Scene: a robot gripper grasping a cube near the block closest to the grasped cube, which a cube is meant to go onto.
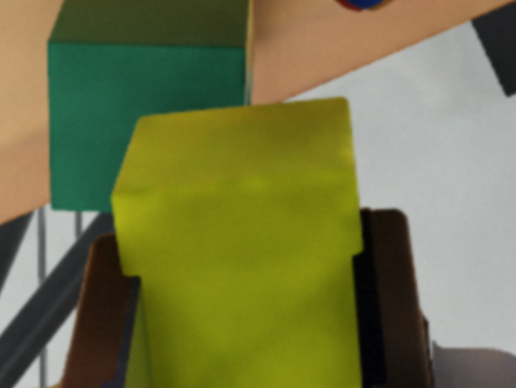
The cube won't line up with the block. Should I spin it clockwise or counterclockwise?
Spin it 8° clockwise.
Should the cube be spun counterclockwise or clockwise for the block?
Clockwise
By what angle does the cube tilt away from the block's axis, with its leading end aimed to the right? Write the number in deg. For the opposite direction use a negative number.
1
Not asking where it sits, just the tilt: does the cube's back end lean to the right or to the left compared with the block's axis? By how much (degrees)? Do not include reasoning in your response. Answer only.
left, 1°
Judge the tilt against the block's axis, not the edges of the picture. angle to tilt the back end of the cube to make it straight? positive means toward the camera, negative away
-9°
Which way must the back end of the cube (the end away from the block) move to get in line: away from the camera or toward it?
Away from the camera
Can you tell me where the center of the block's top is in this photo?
[145, 132]
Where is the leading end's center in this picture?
[255, 202]
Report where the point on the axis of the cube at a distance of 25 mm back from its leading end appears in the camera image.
[248, 287]
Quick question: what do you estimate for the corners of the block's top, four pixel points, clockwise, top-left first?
[45, 40], [247, 48], [241, 219], [48, 212]
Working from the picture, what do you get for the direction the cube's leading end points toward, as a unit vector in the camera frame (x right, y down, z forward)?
[-0.02, -0.21, 0.98]
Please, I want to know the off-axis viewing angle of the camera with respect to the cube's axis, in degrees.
24°
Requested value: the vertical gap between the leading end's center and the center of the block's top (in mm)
17 mm
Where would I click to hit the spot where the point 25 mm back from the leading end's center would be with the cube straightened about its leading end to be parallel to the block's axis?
[249, 315]
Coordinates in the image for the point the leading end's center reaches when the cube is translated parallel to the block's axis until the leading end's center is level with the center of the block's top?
[258, 139]
